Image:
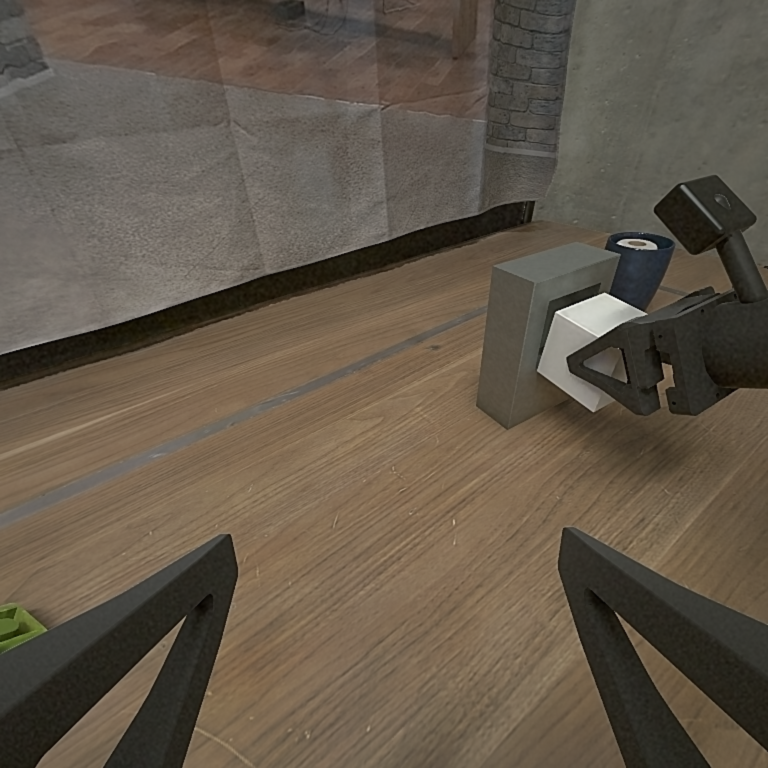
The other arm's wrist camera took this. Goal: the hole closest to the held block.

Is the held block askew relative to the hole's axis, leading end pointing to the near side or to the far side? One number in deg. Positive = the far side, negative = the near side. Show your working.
If it were straight, the held block would be seen about 61° from end-on
It's seen about 64° from end-on
Its back end leans 64 - 61 = 3° to the far side, so its leading end points to the near side
So: -3
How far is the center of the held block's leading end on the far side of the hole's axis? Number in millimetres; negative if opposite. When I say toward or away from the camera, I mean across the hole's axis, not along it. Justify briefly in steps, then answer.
Leading end at (569, 332), hole at (567, 327)
Gap along the axis ≈ 5.1 mm
Pushed straight in, it lands at (565, 330)
Its miss has a component of 0.1 px to the near side
Scale that way ≈ 0.55 px/mm
Offset = 0.1 / 0.55 = 0.2 mm
So: -0.2
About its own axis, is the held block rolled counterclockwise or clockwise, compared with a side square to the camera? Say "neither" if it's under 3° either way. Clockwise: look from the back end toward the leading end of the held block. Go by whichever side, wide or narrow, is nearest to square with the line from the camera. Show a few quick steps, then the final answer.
Across its leading end, its midline runs from (560, 360) to (580, 301)
Square to the camera, that would run from (547, 361) to (592, 302)
So it's rolled about 35° counterclockwise
So: Counterclockwise
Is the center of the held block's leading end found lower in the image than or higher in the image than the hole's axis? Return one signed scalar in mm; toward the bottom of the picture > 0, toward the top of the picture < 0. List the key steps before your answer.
Leading end at (569, 332), hole at (567, 327)
Gap along the axis ≈ 5.1 mm
Pushed straight in, it lands at (565, 330)
Its miss has a component of 4.2 px toward the bottom of the picture
Scale that way ≈ 1.12 px/mm
Offset = 4.2 / 1.12 = 3.8 mm
So: 3.8
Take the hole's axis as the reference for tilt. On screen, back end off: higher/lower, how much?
Lower, 6°
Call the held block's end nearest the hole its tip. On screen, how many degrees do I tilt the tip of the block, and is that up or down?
6°, down
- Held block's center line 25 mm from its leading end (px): (592, 346)
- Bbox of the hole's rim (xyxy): [534, 282, 601, 370]
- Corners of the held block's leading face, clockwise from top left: (555, 311), (604, 292), (582, 350), (536, 371)
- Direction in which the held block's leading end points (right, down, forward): [-0.51, -0.57, 0.65]
